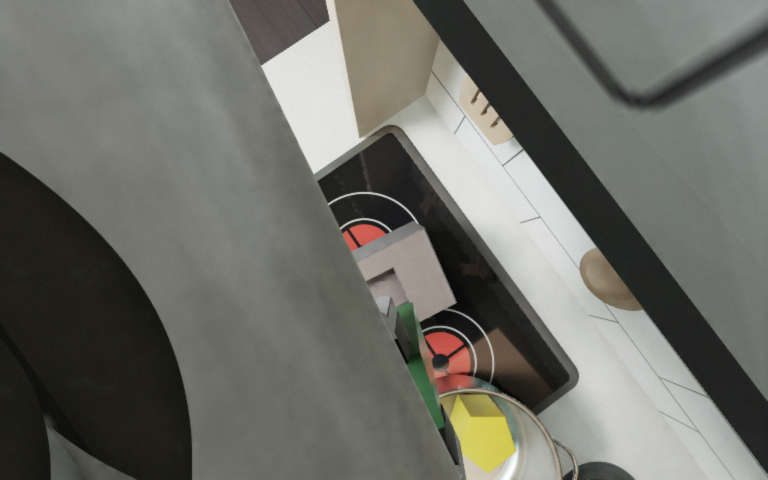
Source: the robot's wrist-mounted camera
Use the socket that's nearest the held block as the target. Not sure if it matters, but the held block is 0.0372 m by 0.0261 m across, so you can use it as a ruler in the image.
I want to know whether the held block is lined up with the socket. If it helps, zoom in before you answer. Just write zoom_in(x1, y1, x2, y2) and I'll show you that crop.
zoom_in(240, 190, 460, 410)
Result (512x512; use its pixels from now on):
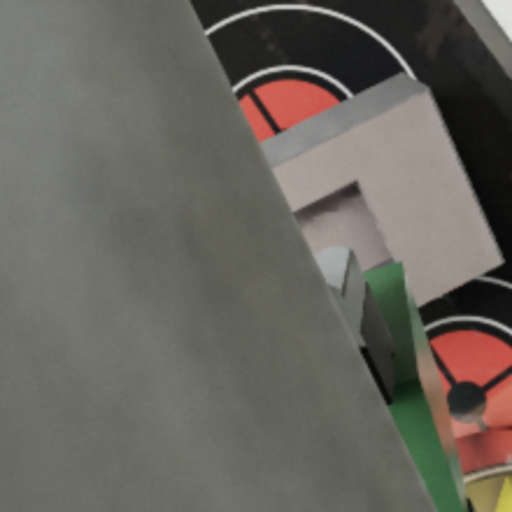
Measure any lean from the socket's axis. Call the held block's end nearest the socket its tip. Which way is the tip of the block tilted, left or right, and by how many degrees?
Right, 11 degrees
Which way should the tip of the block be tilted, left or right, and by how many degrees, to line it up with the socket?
Left, 11 degrees
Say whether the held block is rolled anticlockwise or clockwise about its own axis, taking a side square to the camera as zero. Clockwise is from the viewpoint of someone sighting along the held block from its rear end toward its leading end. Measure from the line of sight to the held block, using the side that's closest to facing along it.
Anticlockwise
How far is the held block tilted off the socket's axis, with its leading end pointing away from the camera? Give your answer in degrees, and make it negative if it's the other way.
5
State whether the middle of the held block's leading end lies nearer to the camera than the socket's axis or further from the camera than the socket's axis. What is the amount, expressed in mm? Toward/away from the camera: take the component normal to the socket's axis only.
12.5 mm nearer
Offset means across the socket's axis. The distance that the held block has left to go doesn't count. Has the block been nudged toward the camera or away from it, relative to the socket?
Toward it
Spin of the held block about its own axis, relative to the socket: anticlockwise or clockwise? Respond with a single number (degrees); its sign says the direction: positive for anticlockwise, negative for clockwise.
-7
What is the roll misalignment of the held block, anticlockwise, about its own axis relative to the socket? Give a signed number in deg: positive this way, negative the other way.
-7
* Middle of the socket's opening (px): (312, 260)
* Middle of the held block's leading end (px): (321, 358)
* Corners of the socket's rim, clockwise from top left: (218, 249), (357, 179), (401, 271), (268, 339)
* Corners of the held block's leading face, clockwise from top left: (196, 321), (401, 260), (446, 395), (246, 451)
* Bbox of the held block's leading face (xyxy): [196, 260, 446, 451]
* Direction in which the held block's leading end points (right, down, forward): [0.03, -0.19, 0.98]
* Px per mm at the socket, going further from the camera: 3.5
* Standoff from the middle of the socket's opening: 68.4 mm
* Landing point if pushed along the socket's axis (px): (281, 224)
